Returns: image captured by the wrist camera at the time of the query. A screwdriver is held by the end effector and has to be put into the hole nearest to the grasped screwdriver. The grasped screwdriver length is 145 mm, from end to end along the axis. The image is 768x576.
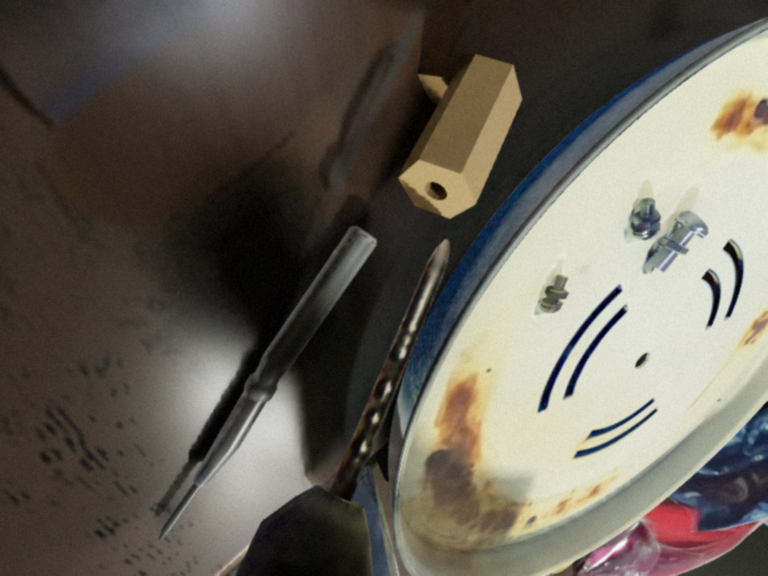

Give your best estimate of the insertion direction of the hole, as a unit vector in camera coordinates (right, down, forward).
[0.42, -0.83, 0.38]
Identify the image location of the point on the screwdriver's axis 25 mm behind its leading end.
(402, 343)
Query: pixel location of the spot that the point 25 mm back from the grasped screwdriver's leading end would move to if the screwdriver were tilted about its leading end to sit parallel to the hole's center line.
(400, 342)
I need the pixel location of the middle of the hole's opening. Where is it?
(435, 191)
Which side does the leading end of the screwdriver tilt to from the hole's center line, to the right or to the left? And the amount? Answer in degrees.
1° left
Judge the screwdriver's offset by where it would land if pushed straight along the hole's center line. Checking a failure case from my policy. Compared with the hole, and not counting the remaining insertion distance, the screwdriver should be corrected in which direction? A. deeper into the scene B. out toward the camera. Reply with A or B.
B
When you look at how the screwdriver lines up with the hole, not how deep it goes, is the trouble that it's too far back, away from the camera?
Yes
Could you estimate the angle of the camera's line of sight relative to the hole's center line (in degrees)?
53
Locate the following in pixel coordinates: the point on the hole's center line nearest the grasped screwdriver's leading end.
(428, 205)
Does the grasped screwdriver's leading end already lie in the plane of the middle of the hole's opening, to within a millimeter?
No
